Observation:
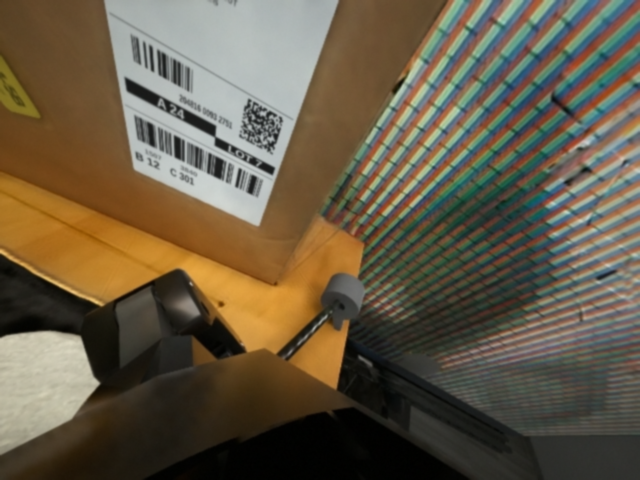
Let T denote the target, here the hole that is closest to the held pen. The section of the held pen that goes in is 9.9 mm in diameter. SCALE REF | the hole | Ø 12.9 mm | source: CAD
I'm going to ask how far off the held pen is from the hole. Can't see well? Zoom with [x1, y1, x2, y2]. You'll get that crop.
[280, 240, 380, 340]
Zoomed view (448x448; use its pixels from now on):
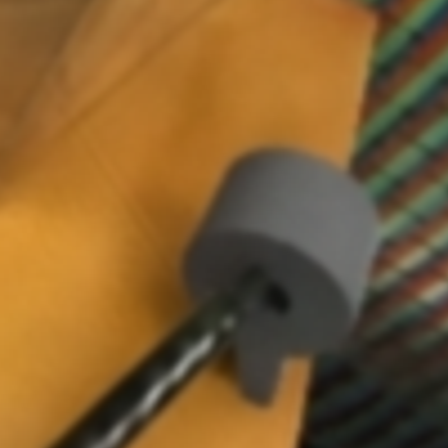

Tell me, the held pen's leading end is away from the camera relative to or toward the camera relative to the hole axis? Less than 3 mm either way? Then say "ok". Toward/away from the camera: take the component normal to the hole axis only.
toward

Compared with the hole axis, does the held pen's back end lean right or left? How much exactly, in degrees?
17 deg left

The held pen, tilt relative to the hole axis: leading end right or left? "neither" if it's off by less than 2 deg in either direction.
right

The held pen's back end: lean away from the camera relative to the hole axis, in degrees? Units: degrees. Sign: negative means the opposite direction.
-5

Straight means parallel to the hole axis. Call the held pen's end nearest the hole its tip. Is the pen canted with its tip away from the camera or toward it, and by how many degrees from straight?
Tip away from the camera, 5°

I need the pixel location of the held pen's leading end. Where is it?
(260, 276)

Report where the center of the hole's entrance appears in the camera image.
(263, 296)

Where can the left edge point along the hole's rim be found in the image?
(238, 284)

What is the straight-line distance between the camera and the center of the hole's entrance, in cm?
22.8 cm

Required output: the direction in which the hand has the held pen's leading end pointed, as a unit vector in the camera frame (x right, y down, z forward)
[0.61, -0.32, 0.72]

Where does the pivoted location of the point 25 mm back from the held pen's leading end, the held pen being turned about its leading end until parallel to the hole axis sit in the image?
(222, 366)

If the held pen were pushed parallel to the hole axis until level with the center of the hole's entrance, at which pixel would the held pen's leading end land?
(262, 271)
